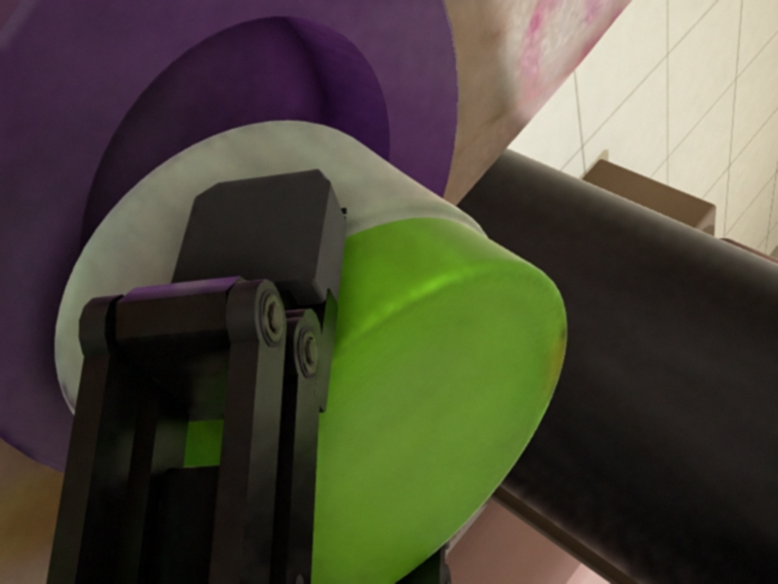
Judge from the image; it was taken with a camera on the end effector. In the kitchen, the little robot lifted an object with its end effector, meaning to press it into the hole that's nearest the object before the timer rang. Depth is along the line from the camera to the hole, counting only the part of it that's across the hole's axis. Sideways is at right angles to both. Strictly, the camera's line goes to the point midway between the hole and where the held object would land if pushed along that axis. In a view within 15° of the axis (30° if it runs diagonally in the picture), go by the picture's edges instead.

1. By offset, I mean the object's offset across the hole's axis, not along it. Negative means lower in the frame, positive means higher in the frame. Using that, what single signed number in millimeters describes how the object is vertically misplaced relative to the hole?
-14 mm
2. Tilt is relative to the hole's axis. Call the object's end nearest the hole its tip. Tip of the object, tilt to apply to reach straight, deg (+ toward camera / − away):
2°
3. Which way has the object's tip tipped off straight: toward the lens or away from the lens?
Away from the lens, by 2°.
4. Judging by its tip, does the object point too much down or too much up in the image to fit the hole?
up
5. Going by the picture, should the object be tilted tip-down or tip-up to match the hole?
tip-down
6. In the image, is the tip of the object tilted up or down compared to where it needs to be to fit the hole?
up
